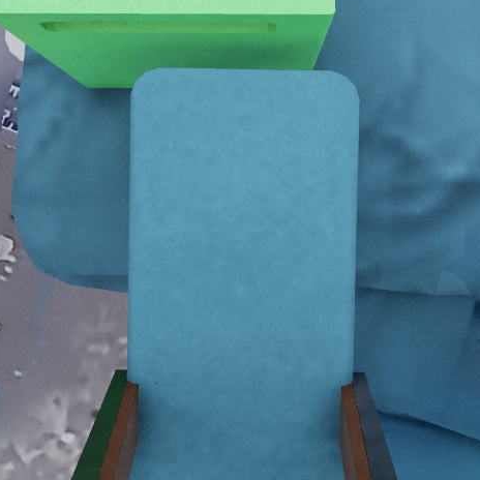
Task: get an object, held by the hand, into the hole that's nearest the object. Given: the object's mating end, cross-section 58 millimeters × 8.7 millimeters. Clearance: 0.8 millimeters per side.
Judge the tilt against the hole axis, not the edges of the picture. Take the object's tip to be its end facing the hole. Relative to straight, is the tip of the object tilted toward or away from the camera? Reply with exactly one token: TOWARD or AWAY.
TOWARD
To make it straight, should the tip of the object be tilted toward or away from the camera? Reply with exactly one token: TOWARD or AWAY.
AWAY
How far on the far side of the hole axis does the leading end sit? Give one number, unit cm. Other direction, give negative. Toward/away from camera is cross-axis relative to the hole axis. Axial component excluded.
0.06
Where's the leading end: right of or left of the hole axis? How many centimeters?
right, 2.21 cm
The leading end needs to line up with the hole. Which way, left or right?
left
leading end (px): [246, 69]
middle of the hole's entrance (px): [160, 27]
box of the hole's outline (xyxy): [38, 21, 277, 32]
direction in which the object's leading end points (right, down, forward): [0.02, -1.00, -0.04]
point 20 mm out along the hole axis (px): [157, 104]
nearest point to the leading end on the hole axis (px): [158, 67]
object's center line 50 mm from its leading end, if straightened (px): [245, 271]
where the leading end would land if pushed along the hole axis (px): [246, 30]
